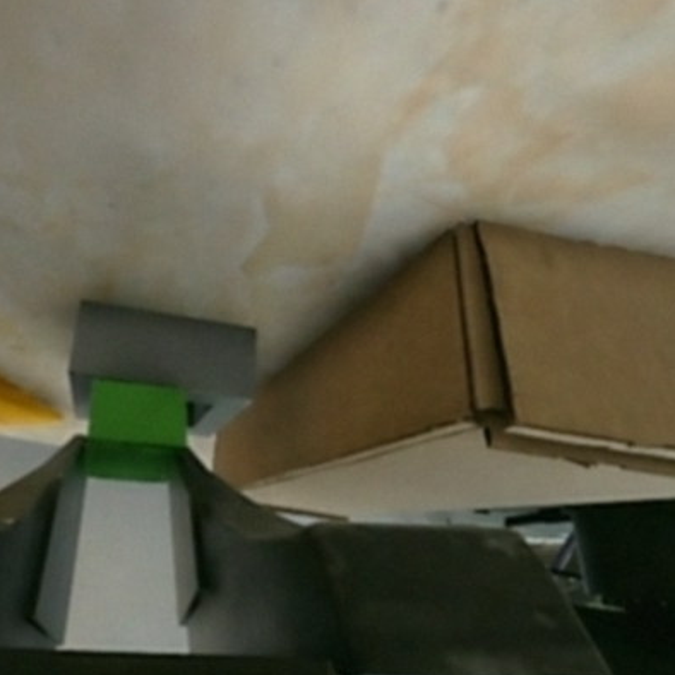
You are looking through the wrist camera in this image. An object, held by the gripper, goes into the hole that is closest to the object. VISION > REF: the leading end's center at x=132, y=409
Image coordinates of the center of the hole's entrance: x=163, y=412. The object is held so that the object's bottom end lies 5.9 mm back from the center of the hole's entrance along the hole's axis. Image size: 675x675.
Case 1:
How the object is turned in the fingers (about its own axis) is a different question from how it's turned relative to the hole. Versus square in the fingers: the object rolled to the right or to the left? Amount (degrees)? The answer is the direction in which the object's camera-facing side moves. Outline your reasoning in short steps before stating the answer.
Across its leading end, its midline runs from x=90, y=404 to x=173, y=413
Square in the fingers, that would run from x=90, y=408 to x=174, y=409
So it's rolled about 9° to the right
=> right, 9°

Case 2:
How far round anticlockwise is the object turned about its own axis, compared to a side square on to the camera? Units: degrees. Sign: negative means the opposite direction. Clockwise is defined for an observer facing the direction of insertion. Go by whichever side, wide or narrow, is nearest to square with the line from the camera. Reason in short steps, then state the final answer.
Across its leading end, its midline runs from x=90, y=404 to x=173, y=413
Square to the camera, that would run from x=90, y=407 to x=174, y=410
So it's rolled about 8° clockwise
=> -8

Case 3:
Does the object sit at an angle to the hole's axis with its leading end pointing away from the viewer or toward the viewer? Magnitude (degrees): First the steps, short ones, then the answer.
If it were straight, the object would be seen about 71° from end-on
It's seen about 57° from end-on
Its tail end leans 71 - 57 = 14° toward the viewer, so its leading end points away from the viewer
=> away, 14°

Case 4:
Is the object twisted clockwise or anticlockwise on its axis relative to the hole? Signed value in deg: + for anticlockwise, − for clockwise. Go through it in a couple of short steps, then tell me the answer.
Across its leading end, its midline runs from x=90, y=404 to x=173, y=413
Matched to the hole, that would run from x=90, y=405 to x=174, y=412
So it's rolled about 2° clockwise
=> -2

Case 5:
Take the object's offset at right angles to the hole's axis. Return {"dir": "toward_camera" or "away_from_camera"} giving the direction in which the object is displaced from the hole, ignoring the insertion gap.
{"dir": "toward_camera"}

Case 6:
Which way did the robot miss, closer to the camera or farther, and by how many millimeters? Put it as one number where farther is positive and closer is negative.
-16.8 mm

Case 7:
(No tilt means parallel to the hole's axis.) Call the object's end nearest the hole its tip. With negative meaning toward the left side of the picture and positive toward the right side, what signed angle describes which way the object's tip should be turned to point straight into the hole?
+5°

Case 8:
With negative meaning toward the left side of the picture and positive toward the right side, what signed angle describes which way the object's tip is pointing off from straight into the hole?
-5°
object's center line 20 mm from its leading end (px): x=131, y=457
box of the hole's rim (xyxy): [120, 391, 214, 428]
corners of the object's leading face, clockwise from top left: x=93, y=378, x=184, y=389, x=164, y=433, x=88, y=426
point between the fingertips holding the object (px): x=127, y=433
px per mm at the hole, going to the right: 2.4
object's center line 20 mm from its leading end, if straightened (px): x=125, y=461
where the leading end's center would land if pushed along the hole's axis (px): x=134, y=394
